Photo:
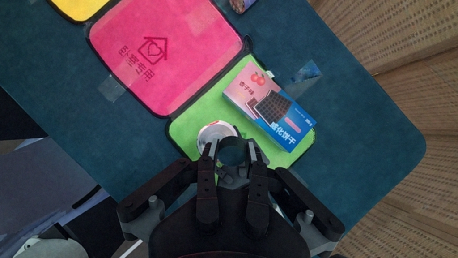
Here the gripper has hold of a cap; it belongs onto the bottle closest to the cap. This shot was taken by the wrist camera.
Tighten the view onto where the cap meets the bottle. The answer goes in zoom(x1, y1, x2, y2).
zoom(170, 100, 270, 200)
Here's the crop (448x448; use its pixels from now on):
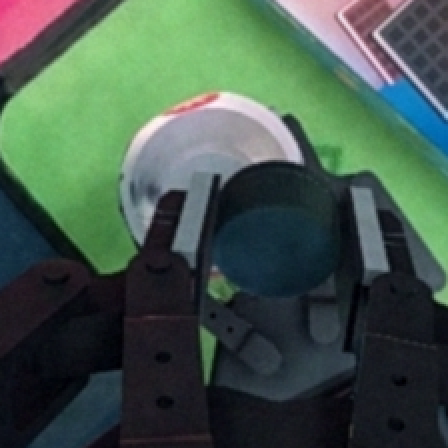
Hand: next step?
Swing the cap's tail end 6° right and 32° toward the top of the picture, pivoting on its leading end. Move the cap 17.2 mm left and 0.7 mm toward the top of the picture. Then slide it straight on.
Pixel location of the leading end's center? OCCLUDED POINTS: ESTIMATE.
(277, 209)
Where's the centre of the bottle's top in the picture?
(211, 201)
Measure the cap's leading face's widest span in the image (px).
123 px
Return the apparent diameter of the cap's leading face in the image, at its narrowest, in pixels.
96 px
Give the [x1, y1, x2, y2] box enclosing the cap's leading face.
[216, 159, 339, 255]
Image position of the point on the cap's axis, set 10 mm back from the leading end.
(276, 234)
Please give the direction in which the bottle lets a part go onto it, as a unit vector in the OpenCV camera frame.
[-0.06, -0.01, 1.00]
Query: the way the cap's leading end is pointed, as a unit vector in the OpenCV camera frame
[0.04, -0.54, 0.84]
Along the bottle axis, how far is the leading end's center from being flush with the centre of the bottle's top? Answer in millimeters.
Unclear when looking along the axis: probably 2 to 23 mm. A side view would settle it.
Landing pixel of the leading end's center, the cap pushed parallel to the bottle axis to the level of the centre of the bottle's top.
(273, 203)
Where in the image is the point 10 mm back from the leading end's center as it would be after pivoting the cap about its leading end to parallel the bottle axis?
(281, 214)
